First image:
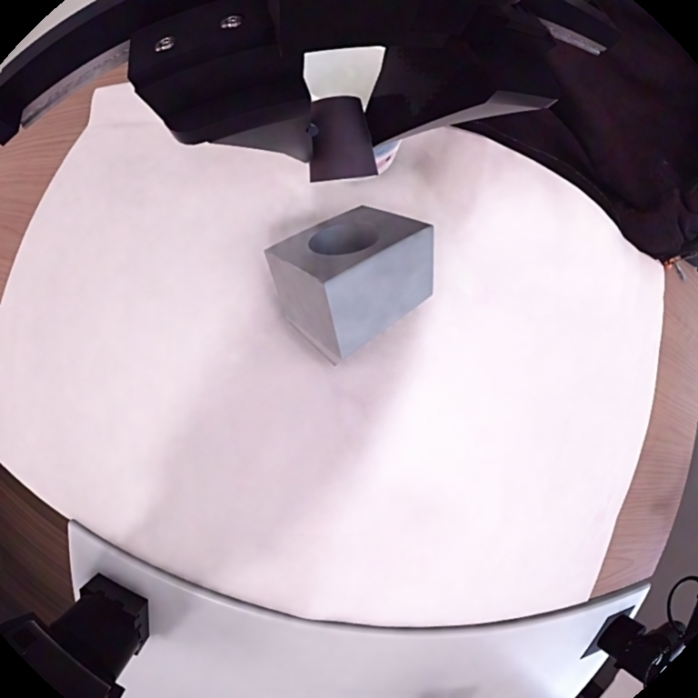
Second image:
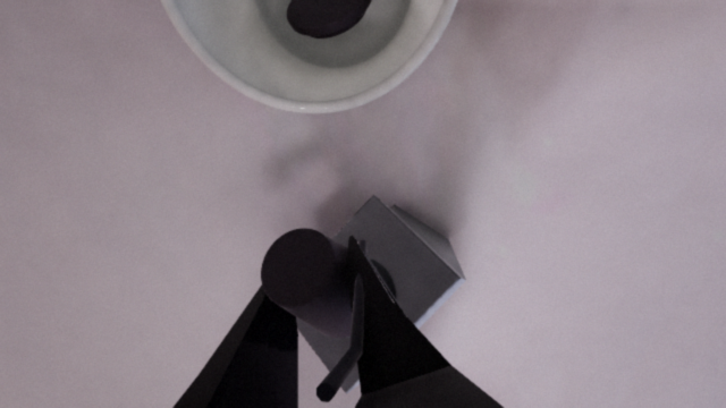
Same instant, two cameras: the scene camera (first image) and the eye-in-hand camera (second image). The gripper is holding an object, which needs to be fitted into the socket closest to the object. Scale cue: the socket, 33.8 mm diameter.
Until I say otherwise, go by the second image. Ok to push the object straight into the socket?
No. Swing the object's rear end 12° toward the bottom of the picture, pivoting on its leading end. Move the object 2 mm toward the bottom of the picture and 4 mm further from the camera. Then guide it straight in.
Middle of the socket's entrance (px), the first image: [344, 237]
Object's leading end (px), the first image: [344, 178]
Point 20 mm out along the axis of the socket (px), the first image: [337, 197]
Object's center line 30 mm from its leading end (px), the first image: [335, 111]
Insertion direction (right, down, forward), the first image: [0.14, 0.69, 0.71]
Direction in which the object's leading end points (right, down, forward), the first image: [0.11, 0.83, 0.55]
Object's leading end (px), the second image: [341, 292]
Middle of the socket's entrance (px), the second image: [357, 296]
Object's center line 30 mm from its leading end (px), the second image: [303, 270]
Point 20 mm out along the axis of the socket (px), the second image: [338, 297]
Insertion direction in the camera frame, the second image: [0.32, 0.22, 0.92]
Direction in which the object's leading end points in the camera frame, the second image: [0.29, 0.42, 0.86]
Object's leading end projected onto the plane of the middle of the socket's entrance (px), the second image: [366, 292]
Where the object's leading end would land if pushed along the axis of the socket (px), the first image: [353, 234]

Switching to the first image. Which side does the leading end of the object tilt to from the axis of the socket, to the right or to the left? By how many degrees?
Left, 3°
